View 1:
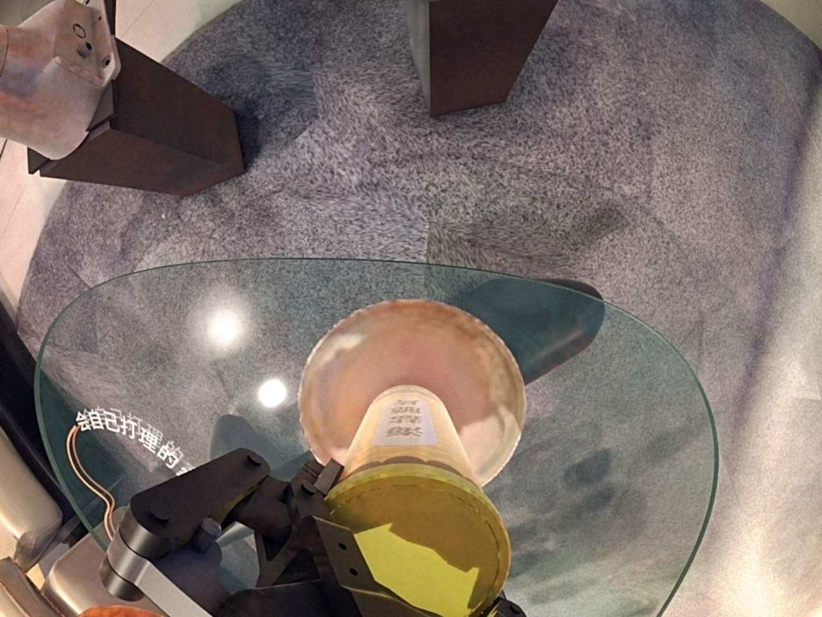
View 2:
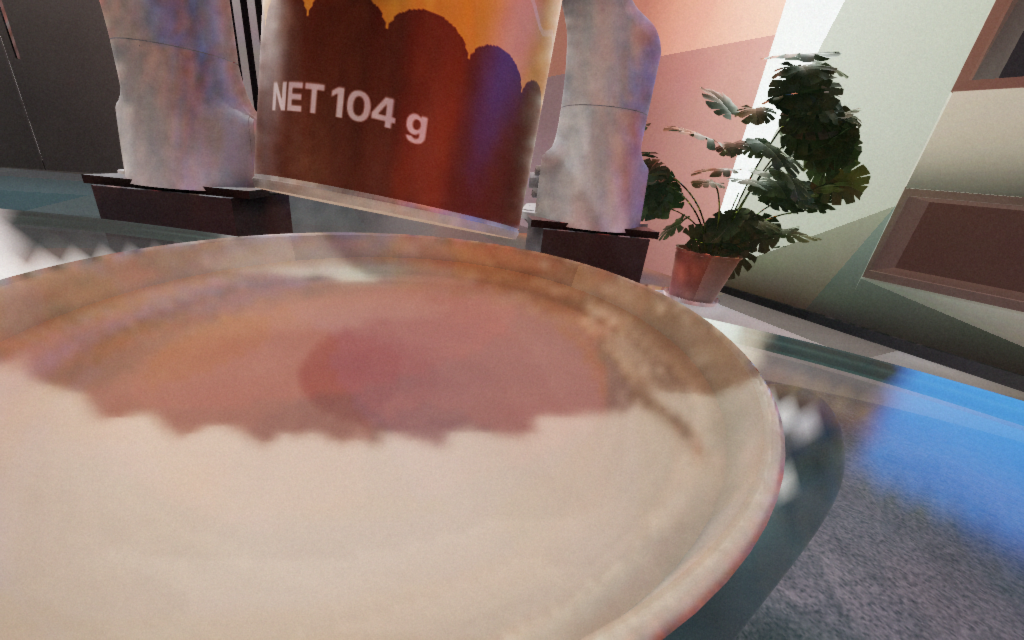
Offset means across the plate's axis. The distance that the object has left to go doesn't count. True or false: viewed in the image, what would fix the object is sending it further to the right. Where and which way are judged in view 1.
True
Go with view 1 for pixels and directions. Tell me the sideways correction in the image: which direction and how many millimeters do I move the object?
Right, 1.7 mm
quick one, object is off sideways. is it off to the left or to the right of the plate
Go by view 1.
to the left
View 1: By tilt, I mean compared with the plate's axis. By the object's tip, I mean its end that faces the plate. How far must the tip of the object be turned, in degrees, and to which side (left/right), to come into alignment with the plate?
2 degrees, right
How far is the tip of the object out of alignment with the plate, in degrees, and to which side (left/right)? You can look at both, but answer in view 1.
2 degrees, left
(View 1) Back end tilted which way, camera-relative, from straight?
Toward the camera.
